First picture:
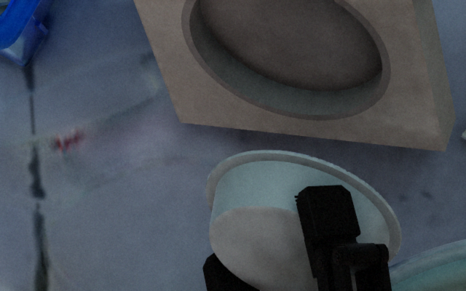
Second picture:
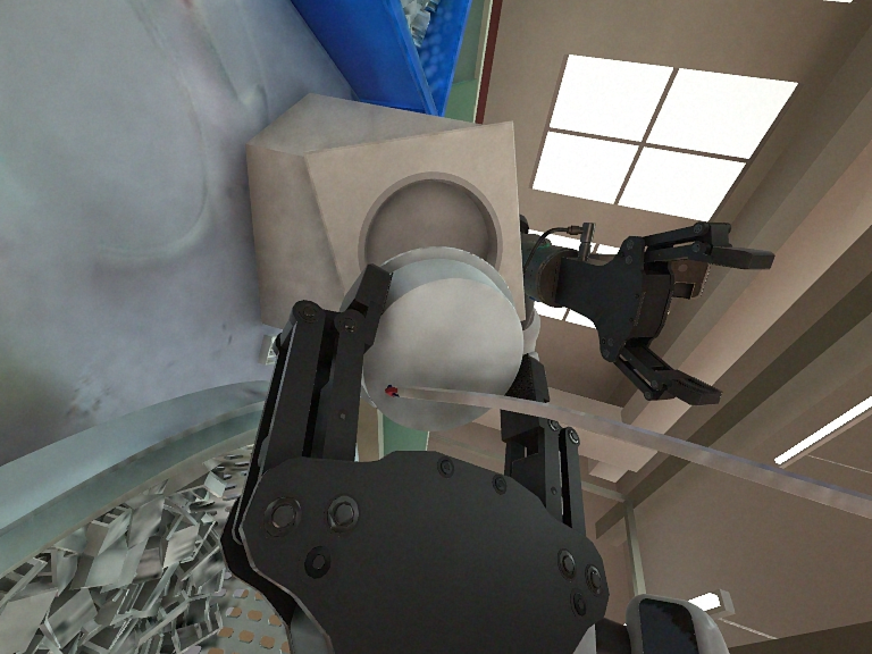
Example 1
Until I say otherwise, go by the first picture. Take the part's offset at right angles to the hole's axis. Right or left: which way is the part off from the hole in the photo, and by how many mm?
Right, 29 mm
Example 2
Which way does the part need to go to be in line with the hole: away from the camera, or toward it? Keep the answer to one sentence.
It needs to go toward the camera.
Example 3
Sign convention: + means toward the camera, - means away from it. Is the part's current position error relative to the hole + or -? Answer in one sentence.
The error is -.
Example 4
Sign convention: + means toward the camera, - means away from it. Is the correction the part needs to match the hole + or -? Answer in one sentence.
The correction is +.
